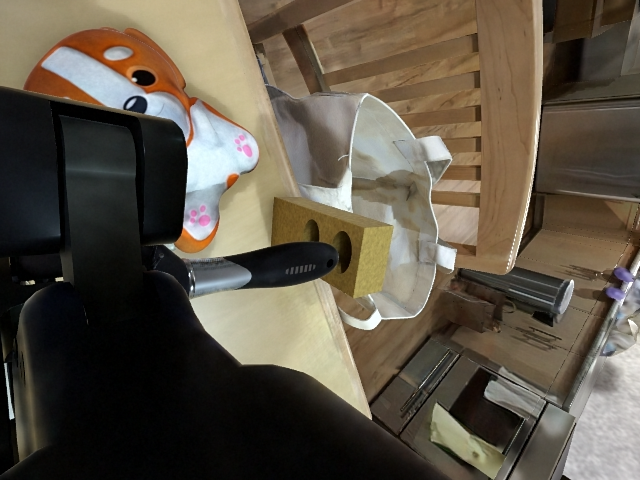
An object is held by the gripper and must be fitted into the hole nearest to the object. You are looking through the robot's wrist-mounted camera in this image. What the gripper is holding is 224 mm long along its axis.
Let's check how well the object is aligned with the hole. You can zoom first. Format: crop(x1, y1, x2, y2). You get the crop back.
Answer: crop(200, 110, 380, 290)
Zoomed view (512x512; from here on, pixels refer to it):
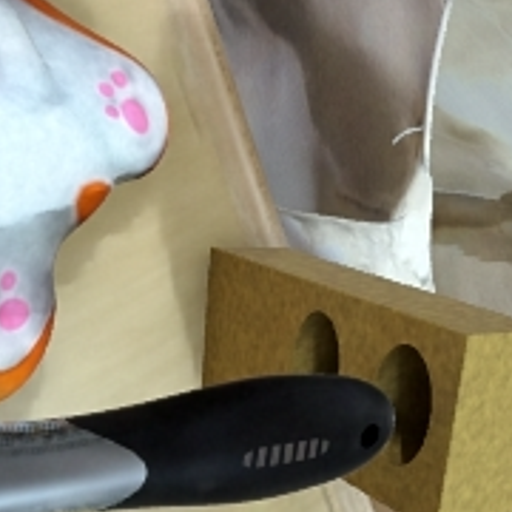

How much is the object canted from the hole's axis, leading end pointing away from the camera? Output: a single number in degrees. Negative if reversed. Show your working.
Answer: If it were straight, the object would be seen about 48° from end-on
It's seen about 46° from end-on
Its rear end leans 48 - 46 = 2° closer to the camera, so its leading end points farther from the camera
So: 2

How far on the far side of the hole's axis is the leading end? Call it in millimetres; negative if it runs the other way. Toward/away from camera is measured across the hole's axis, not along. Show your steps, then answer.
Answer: Leading end at [390, 419], hole at [400, 405]
Gap along the axis ≈ 6.1 mm
Pushed straight in, it lands at [407, 417]
Its miss has a component of 5.4 px closer to the camera
Scale that way ≈ 2.54 px/mm
Offset = 5.4 / 2.54 = 2.1 mm
So: -2.1
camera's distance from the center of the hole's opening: 23.8 cm
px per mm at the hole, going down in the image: 3.7
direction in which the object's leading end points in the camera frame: [0.75, -0.08, 0.65]
